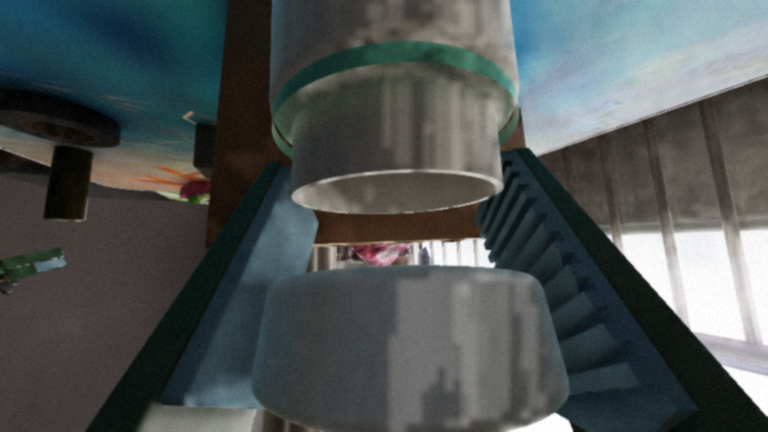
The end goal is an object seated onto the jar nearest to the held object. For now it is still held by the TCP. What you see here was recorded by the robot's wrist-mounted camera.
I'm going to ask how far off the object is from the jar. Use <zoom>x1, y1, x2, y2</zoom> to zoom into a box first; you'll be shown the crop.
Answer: <zoom>120, 12, 540, 432</zoom>
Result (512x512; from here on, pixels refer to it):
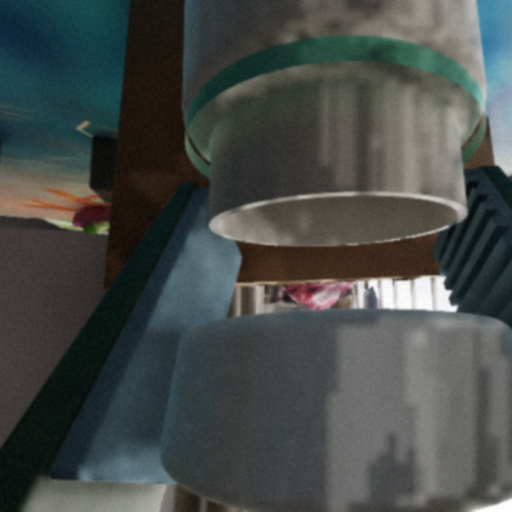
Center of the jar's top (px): (335, 230)
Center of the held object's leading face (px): (341, 334)
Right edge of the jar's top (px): (456, 224)
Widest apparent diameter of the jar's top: 261 px
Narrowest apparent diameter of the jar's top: 53 px
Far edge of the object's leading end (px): (341, 344)
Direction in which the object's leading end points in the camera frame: [-0.01, -0.92, 0.39]
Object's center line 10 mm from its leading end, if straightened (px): (343, 394)
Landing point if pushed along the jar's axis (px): (336, 230)

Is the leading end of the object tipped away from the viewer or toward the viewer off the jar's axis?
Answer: Away

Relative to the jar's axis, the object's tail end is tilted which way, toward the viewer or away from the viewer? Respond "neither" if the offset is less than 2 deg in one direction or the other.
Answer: Toward
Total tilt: 16 deg
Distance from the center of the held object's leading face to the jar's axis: 0.3 mm
